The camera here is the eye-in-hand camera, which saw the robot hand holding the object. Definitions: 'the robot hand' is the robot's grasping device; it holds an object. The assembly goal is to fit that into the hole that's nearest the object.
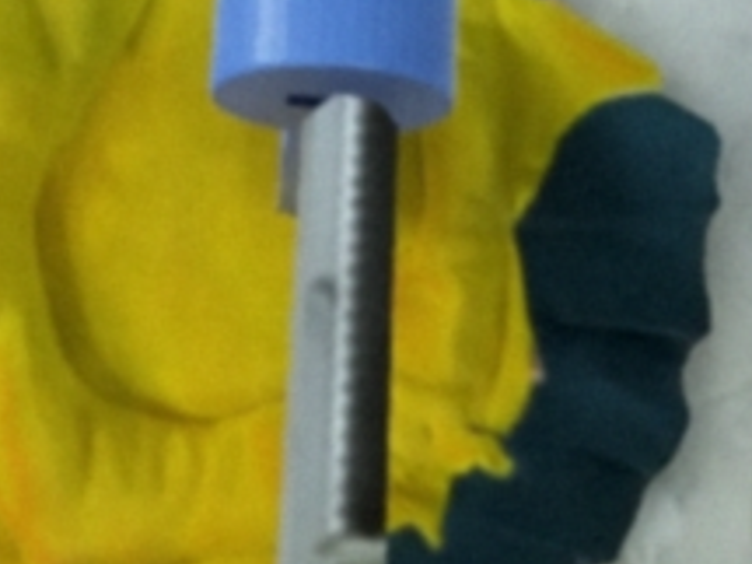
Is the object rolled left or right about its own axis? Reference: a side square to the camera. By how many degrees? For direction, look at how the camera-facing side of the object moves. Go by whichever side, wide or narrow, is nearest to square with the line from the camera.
20.3° right
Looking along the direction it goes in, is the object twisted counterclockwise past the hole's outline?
No.
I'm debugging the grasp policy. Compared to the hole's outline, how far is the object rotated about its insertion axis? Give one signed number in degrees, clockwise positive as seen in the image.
15.1°
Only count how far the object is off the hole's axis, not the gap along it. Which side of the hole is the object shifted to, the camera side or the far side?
The camera side, 7.9 mm.
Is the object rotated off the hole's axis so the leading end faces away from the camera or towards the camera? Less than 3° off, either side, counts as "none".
away
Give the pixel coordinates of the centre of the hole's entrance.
(332, 103)
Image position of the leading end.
(351, 103)
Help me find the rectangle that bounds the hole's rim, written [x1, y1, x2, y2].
[285, 94, 379, 111]
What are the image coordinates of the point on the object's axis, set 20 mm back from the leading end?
(344, 270)
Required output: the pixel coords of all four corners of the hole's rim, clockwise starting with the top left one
(287, 94), (379, 101), (375, 111), (285, 105)
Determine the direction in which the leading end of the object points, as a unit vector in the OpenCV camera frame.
[0.04, -0.92, 0.40]
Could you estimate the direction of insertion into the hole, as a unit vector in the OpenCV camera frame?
[0.04, -0.95, 0.31]
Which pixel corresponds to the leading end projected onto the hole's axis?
(331, 120)
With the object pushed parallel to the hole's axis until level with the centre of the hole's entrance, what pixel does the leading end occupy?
(352, 84)
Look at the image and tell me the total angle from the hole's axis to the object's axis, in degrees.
5.2
